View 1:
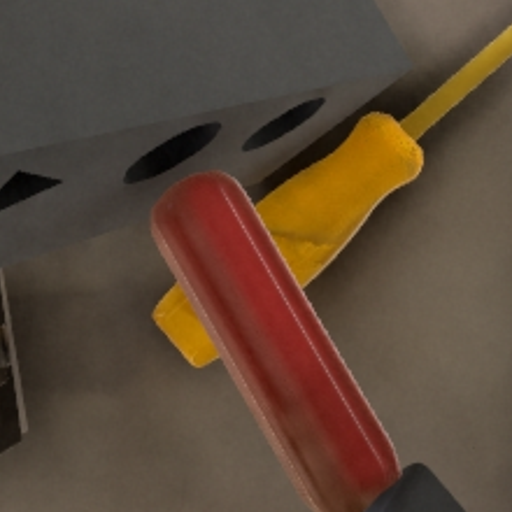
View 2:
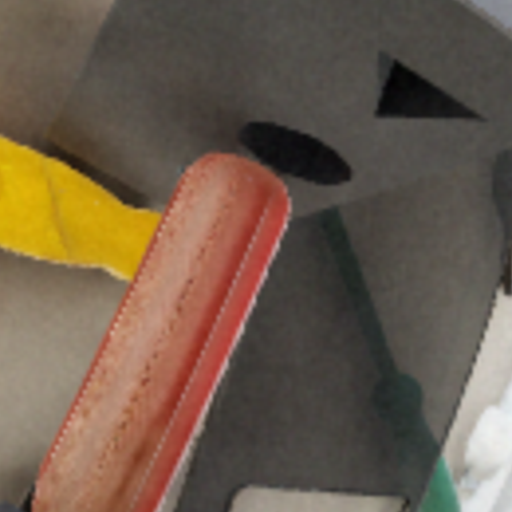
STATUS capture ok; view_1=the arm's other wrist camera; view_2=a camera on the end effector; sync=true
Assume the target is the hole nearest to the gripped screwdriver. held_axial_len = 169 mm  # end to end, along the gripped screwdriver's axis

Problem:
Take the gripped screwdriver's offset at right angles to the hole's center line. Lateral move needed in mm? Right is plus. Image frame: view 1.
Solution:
1.2 mm

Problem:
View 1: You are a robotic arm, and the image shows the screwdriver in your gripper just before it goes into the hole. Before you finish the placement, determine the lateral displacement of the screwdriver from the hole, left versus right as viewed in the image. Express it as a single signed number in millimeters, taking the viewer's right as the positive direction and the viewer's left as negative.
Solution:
-1.2 mm

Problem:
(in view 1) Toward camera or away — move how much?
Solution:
6.3 mm toward the camera.

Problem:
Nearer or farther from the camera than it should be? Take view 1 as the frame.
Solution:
farther
